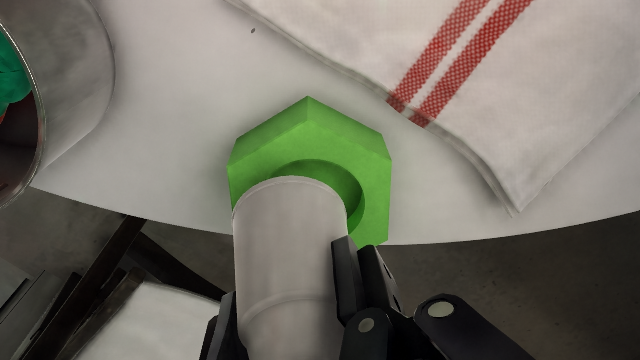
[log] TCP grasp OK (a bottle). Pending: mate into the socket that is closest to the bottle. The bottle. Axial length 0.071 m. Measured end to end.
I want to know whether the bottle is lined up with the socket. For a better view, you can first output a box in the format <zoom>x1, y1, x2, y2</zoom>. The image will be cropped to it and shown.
<zoom>120, 0, 480, 360</zoom>
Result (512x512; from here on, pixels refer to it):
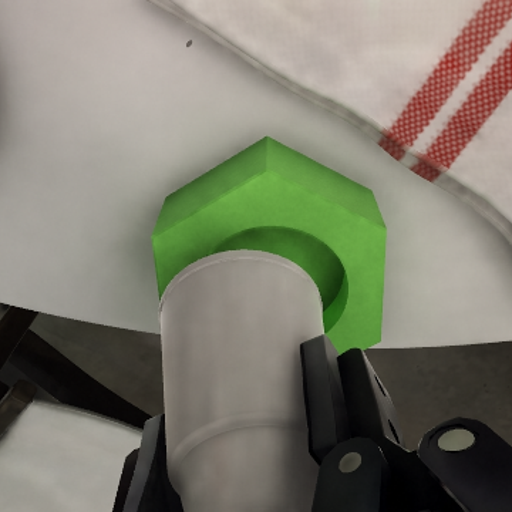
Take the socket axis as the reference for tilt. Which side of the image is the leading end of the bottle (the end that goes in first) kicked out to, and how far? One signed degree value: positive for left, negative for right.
5°
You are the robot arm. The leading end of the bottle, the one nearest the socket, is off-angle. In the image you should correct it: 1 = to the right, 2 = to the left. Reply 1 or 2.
1
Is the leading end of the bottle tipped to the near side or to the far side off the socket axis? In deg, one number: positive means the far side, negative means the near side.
-7
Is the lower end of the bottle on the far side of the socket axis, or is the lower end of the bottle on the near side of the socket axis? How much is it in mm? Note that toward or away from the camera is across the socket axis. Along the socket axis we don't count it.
3.3 mm to the near side
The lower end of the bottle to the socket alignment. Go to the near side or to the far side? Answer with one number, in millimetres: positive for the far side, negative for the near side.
3.3
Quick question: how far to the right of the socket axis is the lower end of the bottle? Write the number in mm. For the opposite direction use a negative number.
-8.8
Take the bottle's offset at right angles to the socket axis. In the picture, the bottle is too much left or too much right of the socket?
Too much left
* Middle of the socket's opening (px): (271, 292)
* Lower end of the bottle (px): (241, 312)
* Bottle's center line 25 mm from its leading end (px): (245, 375)
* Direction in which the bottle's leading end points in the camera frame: [-0.10, -0.56, 0.82]
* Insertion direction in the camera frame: [-0.02, -0.46, 0.89]
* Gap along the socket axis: 17.7 mm
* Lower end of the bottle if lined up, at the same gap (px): (271, 323)
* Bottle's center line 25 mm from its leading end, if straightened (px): (237, 366)
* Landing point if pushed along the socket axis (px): (243, 282)
